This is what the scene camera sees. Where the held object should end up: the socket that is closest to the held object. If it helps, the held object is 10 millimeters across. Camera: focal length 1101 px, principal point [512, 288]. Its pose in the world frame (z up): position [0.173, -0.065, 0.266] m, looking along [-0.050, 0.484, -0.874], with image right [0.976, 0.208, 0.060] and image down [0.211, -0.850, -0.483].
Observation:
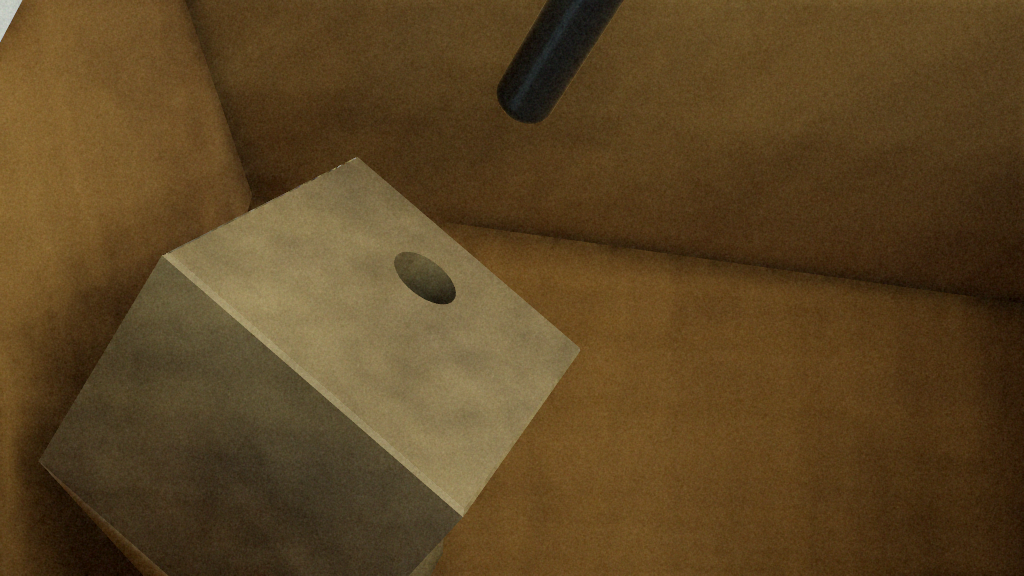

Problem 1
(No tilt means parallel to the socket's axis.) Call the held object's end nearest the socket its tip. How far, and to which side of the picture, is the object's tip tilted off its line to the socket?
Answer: 4° to the right

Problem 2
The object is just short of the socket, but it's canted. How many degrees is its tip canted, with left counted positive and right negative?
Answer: -4°

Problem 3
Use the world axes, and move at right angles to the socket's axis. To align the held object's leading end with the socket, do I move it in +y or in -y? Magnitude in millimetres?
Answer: -y, 6 mm

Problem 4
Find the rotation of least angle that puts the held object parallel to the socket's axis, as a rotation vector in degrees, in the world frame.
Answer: [-13, 8, 3]

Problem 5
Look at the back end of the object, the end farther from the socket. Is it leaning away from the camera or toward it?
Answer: Toward it

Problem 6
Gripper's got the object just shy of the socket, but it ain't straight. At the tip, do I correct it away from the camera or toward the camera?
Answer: Toward

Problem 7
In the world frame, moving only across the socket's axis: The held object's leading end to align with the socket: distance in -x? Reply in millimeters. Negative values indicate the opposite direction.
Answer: -4

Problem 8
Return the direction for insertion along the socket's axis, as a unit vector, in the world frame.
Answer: [-0.43, -0.47, -0.77]

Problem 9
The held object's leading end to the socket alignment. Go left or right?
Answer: Right

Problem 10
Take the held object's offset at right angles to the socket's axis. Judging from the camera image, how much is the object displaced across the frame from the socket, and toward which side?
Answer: 5 mm toward the left

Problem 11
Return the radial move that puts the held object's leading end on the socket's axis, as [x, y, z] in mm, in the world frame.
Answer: [3.8, -6.1, 1.6]

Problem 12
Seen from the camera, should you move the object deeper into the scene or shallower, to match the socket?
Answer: Shallower

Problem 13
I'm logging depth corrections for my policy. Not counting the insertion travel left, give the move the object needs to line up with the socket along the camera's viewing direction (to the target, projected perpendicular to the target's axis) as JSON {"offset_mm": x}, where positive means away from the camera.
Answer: {"offset_mm": -6}

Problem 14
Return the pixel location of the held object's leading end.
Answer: [517, 109]

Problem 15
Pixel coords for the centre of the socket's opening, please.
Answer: [425, 277]

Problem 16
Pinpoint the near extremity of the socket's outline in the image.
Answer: [414, 292]

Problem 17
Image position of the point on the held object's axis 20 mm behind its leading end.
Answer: [574, 17]

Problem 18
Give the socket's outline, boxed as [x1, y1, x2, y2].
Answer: [394, 251, 455, 304]

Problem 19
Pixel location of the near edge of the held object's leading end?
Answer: [507, 122]

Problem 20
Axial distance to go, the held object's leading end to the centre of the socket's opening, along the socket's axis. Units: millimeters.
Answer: 33 mm

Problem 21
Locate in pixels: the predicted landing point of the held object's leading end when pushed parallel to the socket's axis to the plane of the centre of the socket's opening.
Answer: [413, 248]

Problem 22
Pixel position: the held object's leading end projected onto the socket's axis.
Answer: [533, 137]

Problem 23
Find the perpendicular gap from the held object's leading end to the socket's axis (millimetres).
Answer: 7 mm
